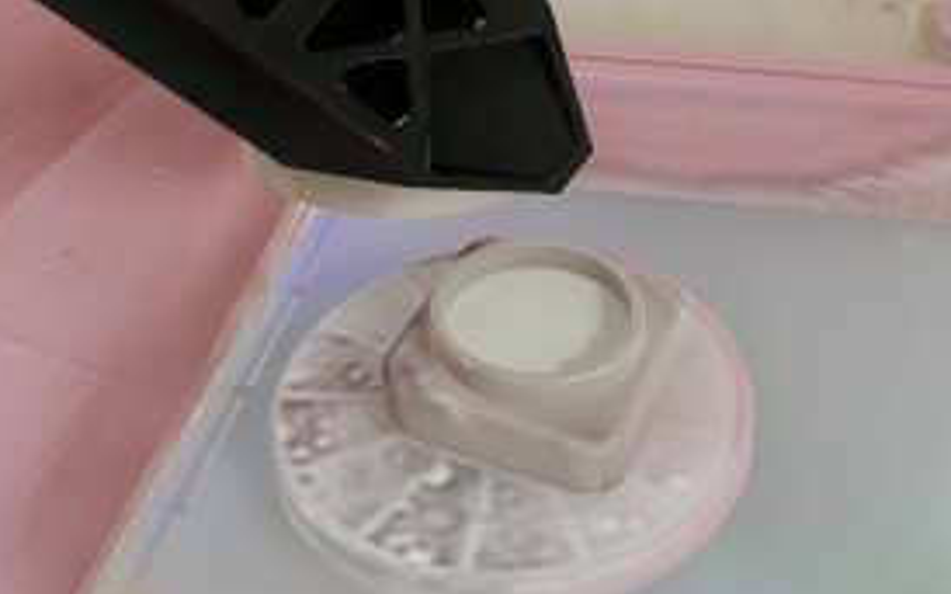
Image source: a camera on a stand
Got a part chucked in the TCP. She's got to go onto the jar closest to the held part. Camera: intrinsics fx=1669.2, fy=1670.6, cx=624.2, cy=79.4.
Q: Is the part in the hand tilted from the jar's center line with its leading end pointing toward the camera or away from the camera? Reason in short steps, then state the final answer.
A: Leading end at (393, 149)
10 mm back along its center line: (395, 58)
If it were straight, that would be at (387, 68)
The difference has a component of 10.9 px away from the camera
At about 5.55 px/mm, that's 10.9 / 5.55 = 2.0 mm
Its back end leans asin(2.0 / 10) = 12° that way, so its leading end points toward the camera
=> toward

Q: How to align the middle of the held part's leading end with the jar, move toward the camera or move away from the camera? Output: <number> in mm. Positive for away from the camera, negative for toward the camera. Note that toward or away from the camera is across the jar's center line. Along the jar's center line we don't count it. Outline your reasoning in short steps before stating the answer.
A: Leading end at (393, 149), jar at (538, 305)
Gap along the axis ≈ 30.5 mm
Pushed straight on, it lands at (409, 368)
Its miss has a component of 55.4 px toward the camera
Scale that way ≈ 5.97 px/mm
Offset = 55.4 / 5.97 = 9.3 mm
=> 9.3
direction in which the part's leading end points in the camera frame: [-0.07, 0.92, 0.38]
